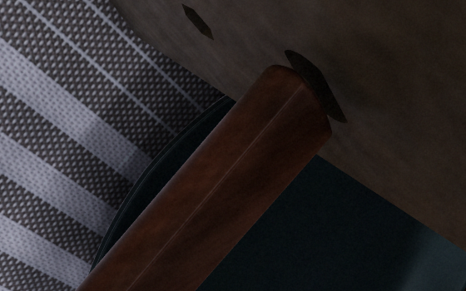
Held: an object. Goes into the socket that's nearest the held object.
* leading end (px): (308, 91)
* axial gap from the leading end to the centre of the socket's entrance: 3.7 mm
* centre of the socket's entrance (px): (316, 87)
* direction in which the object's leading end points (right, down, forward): [0.64, -0.76, 0.11]
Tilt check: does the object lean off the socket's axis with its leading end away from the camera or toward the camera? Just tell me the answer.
away
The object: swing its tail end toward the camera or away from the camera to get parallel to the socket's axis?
away
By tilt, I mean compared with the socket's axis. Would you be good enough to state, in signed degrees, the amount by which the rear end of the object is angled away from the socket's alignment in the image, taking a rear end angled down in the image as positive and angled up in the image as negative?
+4°
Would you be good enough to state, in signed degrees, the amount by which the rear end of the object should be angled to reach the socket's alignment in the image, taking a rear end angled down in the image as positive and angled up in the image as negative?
-4°
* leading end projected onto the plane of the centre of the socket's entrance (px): (324, 76)
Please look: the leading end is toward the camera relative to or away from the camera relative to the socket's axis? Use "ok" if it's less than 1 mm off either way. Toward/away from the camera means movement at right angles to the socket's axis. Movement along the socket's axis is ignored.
toward
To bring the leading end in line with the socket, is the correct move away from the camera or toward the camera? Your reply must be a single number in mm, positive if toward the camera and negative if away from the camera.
-7.9
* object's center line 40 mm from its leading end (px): (152, 272)
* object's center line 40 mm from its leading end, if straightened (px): (138, 259)
